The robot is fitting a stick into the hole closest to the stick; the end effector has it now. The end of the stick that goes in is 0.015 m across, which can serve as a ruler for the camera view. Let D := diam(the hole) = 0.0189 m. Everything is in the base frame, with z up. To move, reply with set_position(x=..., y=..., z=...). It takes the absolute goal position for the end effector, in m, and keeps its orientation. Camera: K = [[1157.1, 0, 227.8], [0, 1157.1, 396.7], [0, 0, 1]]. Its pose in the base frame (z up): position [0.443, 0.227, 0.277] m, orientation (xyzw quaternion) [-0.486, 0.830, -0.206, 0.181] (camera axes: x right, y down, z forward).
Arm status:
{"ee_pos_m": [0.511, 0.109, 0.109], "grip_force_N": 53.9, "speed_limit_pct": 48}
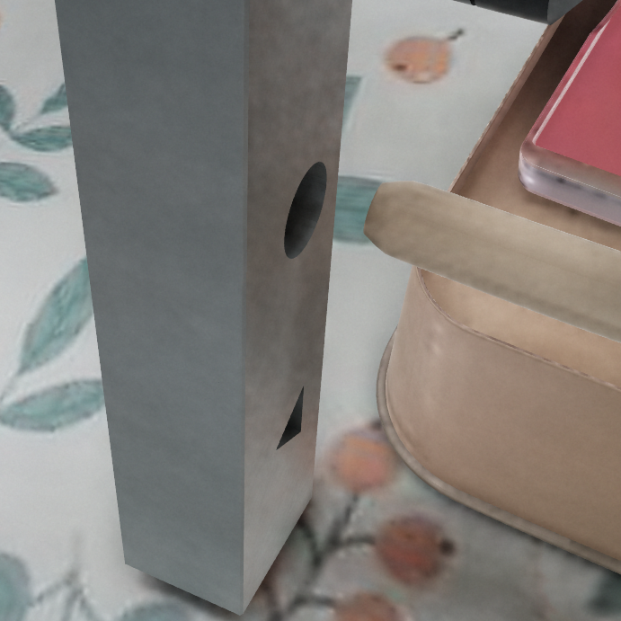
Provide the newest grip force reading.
53.9 N
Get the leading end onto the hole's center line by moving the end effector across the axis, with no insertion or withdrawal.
set_position(x=0.509, y=0.112, z=0.108)
